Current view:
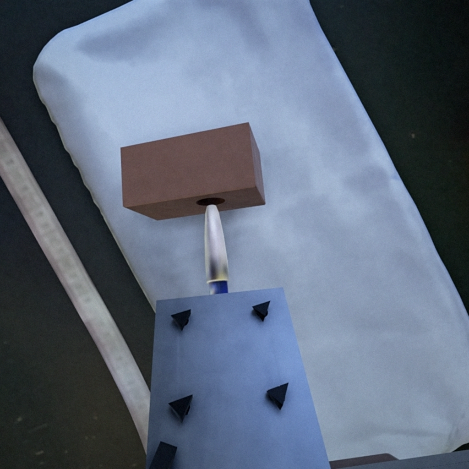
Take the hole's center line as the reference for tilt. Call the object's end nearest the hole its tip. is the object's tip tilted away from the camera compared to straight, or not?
yes
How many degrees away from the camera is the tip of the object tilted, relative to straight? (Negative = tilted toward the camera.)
8°
